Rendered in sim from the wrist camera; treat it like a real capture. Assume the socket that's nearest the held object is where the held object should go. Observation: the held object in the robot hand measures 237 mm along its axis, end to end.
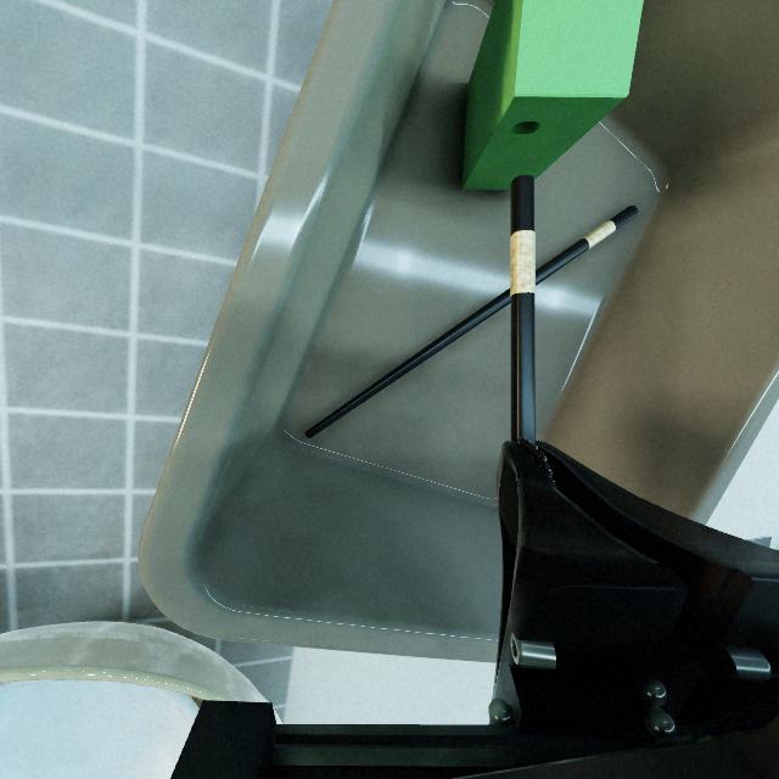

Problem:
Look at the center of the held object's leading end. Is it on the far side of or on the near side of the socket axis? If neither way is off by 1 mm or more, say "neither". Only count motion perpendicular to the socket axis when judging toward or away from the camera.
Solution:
Near side

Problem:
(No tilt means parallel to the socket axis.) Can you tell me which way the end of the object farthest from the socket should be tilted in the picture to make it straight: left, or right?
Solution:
Left

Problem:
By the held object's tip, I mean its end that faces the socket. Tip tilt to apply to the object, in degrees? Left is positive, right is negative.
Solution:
-6°

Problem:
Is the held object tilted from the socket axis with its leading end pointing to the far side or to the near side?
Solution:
Far side

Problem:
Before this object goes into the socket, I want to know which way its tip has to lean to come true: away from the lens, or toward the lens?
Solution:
Toward the lens
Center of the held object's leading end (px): (522, 179)
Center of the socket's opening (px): (525, 128)
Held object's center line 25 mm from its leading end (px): (522, 253)
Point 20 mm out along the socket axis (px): (518, 192)
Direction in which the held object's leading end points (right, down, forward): [0.00, -1.00, 0.00]
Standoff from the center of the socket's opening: 17.4 mm
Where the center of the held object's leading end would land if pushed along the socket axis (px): (528, 120)
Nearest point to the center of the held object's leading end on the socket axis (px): (519, 184)
